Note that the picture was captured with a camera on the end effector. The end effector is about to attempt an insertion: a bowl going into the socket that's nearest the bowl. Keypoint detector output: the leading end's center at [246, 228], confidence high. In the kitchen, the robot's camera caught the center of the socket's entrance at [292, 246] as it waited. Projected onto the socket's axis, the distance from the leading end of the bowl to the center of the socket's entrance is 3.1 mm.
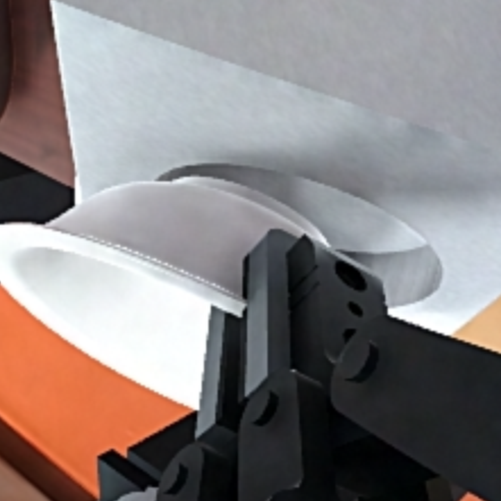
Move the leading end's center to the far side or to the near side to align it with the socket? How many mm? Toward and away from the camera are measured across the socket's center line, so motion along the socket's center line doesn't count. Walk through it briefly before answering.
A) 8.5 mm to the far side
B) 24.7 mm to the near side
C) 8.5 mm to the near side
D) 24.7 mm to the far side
Leading end at [246, 228], socket at [292, 246]
Gap along the axis ≈ 3.1 mm
Pushed straight in, it lands at [250, 217]
Its miss has a component of 14.0 px to the near side
Scale that way ≈ 1.65 px/mm
Offset = 14.0 / 1.65 = 8.5 mm
Answer: A
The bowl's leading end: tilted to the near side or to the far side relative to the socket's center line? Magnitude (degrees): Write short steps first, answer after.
If it were straight, the bowl would be seen about 68° from end-on
It's seen about 67° from end-on
Its tail end leans 68 - 67 = 1° to the near side, so its leading end points to the far side
Answer: Far side, 1 deg
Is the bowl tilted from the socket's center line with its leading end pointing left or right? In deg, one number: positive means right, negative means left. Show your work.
Leading end at [246, 228]
30 mm back along its center line: [189, 344]
If it were straight, that would be at [198, 349]
The difference has a component of 10.1 px left
At about 4.78 px/mm, that's 10.1 / 4.78 = 2.1 mm
Its tail end leans asin(2.1 / 30) = 4° that way, so its leading end points right
Answer: 4
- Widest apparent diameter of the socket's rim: 304 px
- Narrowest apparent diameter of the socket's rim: 117 px
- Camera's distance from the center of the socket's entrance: 19.6 cm
